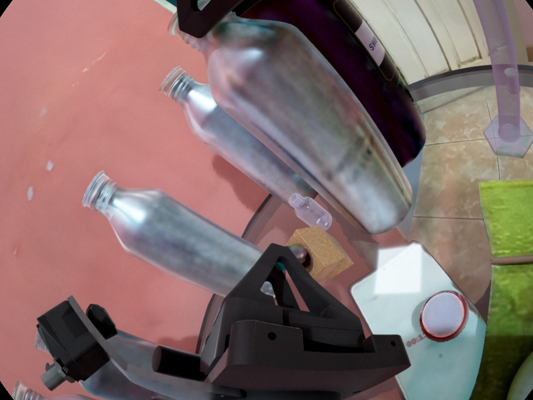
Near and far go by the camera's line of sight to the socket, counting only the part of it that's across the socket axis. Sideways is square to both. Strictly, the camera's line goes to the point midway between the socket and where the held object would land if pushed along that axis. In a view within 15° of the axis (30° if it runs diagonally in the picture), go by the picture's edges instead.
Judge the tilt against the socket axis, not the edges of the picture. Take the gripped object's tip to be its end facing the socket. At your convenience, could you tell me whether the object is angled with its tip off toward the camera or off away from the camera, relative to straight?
Away
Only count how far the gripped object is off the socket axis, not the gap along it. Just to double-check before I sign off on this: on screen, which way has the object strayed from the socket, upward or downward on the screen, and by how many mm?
Upward, 6.6 mm
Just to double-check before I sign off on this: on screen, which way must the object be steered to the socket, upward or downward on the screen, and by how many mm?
Downward, 6.6 mm
